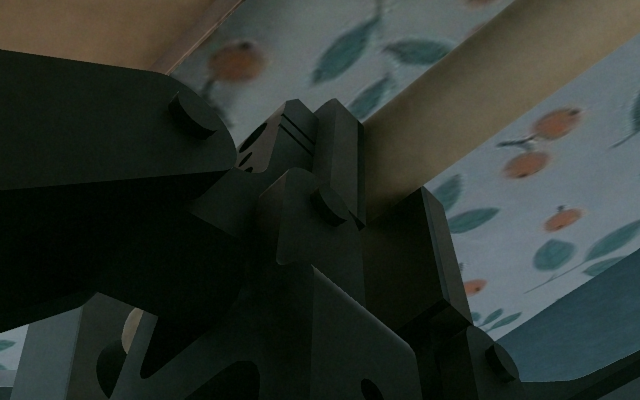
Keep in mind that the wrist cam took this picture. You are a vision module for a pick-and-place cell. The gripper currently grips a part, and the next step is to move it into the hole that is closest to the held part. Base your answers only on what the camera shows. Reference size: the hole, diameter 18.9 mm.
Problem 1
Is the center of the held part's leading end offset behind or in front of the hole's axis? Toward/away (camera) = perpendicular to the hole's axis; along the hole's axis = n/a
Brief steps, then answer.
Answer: Leading end at (140, 343), hole at (131, 374)
Gap along the axis ≈ 12.8 mm
Pushed straight in, it lands at (111, 366)
Its miss has a component of 11.2 px toward the viewer
Scale that way ≈ 3.38 px/mm
Offset = 11.2 / 3.38 = 3.3 mm
So: in front

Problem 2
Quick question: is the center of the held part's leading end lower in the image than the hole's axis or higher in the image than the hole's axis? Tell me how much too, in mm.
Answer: 4.6 mm higher
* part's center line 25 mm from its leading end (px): (206, 292)
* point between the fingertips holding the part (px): (346, 201)
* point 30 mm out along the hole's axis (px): (205, 318)
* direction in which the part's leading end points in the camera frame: [-0.70, 0.54, 0.47]
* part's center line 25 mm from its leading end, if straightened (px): (206, 291)
